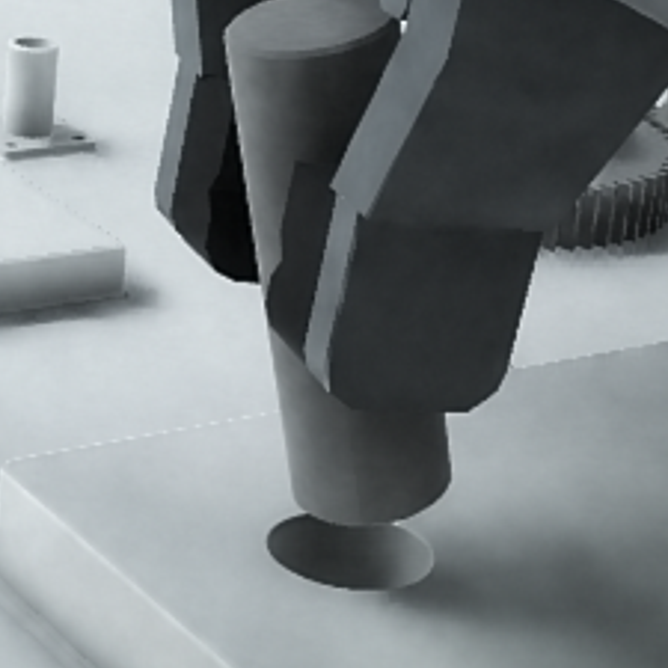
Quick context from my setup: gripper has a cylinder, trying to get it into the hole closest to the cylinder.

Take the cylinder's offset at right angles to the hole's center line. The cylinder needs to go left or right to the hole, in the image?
Left
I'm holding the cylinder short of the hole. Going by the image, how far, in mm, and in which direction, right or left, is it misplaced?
1 mm, right
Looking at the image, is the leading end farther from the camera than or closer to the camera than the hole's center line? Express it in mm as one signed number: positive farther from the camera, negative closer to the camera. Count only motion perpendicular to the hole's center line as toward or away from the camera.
-3
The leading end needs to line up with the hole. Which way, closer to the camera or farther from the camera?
farther
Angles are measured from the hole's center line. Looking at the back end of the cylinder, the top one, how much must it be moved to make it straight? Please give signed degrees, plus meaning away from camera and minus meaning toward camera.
+7°
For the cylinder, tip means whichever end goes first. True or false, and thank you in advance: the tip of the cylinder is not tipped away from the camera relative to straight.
False
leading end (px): (372, 485)
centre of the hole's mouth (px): (350, 549)
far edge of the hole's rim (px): (355, 512)
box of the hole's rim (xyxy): [268, 511, 432, 588]
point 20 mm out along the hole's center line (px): (373, 368)
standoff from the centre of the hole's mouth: 9 mm
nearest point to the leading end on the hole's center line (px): (360, 470)
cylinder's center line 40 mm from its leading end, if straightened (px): (424, 98)
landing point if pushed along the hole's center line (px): (361, 564)
